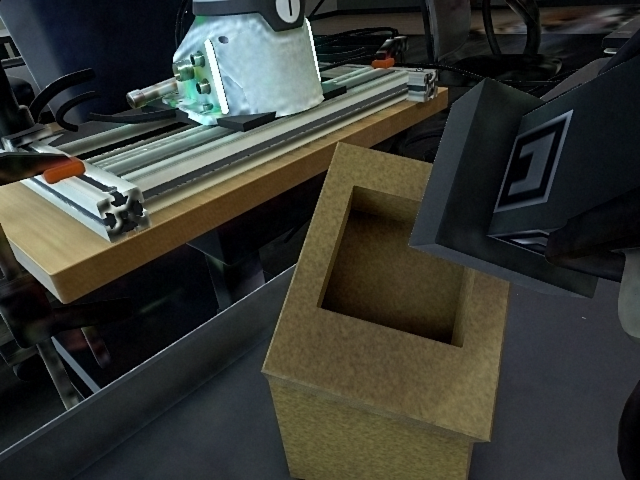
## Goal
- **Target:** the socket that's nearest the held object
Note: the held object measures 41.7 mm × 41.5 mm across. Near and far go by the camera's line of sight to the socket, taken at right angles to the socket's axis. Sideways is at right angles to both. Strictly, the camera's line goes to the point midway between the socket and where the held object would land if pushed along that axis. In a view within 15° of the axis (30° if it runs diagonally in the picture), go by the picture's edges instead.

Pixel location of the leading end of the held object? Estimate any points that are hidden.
(498, 199)

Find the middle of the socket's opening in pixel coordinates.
(403, 260)

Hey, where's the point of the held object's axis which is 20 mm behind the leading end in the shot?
(543, 187)

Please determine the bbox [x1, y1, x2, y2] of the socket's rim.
[316, 184, 484, 348]

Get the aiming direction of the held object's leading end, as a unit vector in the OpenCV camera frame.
[-0.15, 0.05, 0.99]

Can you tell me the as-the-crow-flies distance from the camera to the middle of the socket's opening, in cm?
14.9 cm

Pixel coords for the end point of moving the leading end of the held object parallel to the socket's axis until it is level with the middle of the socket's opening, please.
(472, 235)

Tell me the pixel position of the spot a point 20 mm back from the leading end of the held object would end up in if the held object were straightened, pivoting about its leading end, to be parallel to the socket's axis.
(527, 157)

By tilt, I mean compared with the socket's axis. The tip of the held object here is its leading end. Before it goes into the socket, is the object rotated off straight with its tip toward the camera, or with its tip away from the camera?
It's rotated with its tip away from the camera.

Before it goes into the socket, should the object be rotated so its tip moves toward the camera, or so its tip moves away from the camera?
It should be rotated so its tip moves toward the camera.

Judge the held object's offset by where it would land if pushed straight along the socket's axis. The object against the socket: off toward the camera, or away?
away

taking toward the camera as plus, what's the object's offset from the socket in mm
-19.4 mm

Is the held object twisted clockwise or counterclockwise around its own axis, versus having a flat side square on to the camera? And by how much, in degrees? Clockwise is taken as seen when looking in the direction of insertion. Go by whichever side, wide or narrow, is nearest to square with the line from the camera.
33° clockwise

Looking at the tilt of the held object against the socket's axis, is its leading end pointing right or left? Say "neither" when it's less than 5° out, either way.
left
